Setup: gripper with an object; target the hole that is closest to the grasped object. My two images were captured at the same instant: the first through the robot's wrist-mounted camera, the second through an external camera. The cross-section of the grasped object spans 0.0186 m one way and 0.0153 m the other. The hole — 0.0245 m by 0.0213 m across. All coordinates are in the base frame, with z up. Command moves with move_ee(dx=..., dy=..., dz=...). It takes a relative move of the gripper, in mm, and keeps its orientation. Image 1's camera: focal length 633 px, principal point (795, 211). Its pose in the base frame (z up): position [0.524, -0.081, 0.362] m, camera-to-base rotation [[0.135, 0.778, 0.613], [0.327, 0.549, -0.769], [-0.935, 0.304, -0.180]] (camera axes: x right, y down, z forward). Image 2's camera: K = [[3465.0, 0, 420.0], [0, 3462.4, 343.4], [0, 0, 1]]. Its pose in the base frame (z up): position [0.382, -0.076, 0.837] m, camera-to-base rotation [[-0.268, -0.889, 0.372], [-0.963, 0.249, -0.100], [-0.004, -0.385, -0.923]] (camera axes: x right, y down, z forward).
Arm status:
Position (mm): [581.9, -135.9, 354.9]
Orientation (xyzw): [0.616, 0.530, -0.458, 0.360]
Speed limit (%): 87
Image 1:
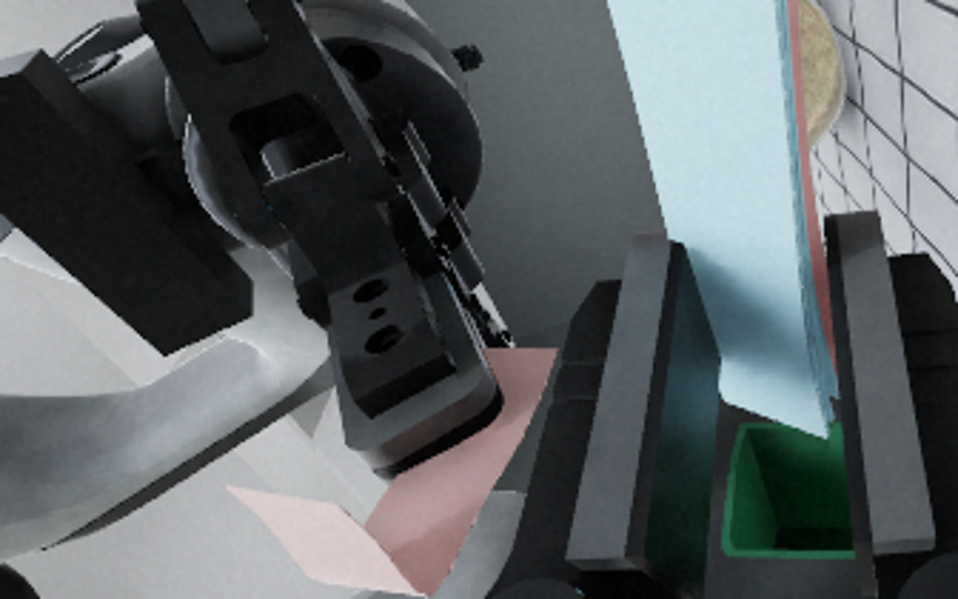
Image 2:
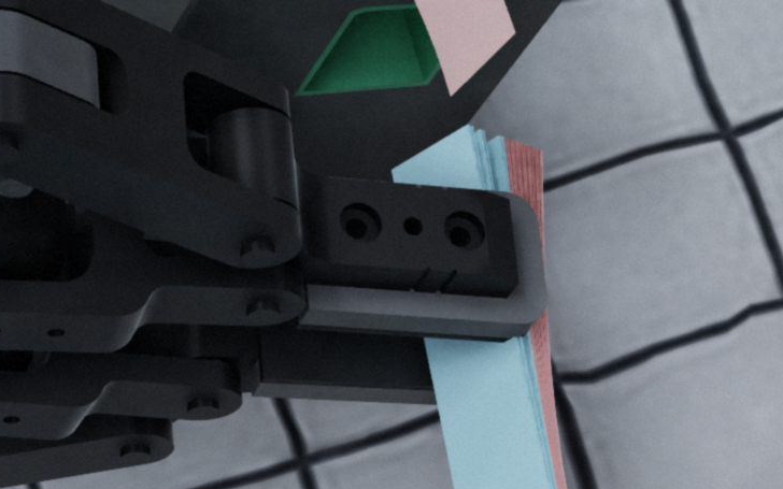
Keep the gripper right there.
move_ee(dx=0.0, dy=0.0, dz=0.0)

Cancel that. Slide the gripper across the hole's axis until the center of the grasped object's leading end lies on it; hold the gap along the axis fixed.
move_ee(dx=0.0, dy=6.6, dz=2.9)
